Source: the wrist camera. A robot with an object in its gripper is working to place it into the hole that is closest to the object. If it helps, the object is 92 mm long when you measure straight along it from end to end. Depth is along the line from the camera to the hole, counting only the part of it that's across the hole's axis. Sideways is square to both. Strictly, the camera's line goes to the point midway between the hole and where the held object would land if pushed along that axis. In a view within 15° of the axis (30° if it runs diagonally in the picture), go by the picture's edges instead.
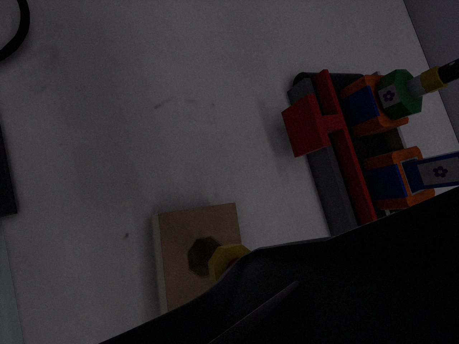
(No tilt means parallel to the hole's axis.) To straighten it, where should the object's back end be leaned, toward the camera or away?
It should be leaned away from the camera.
